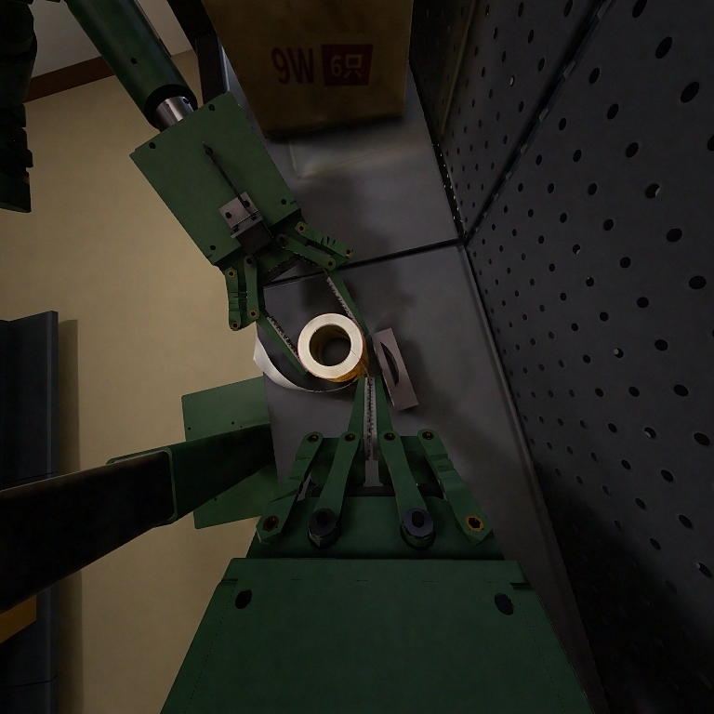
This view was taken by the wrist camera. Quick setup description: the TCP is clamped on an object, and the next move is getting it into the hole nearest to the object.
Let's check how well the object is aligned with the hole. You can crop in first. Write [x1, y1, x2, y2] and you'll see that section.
[280, 320, 420, 460]
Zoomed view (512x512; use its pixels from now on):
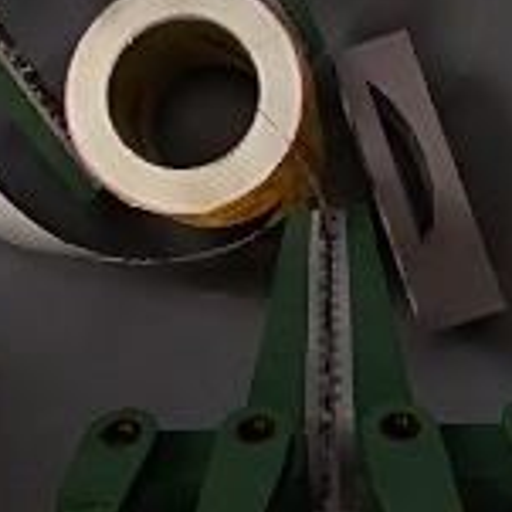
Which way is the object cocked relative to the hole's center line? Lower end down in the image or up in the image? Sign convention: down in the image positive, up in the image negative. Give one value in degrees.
-4
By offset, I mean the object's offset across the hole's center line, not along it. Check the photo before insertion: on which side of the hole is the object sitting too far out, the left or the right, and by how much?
The left, 26.1 mm
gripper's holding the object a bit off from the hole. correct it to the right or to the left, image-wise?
to the right
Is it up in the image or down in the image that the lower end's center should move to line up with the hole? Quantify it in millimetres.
15.8 mm up
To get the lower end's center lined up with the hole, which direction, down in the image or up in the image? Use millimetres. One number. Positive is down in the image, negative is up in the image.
-15.8
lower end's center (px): (314, 211)
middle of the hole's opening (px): (410, 160)
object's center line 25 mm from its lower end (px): (310, 211)
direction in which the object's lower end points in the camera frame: [0.07, 0.08, 0.99]
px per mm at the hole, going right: 3.6
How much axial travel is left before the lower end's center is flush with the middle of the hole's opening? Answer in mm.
Unclear when looking along the axis: probably 0 to 24 mm. A look from the side would settle it.
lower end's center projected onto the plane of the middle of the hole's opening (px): (318, 216)
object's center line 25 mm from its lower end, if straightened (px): (308, 203)
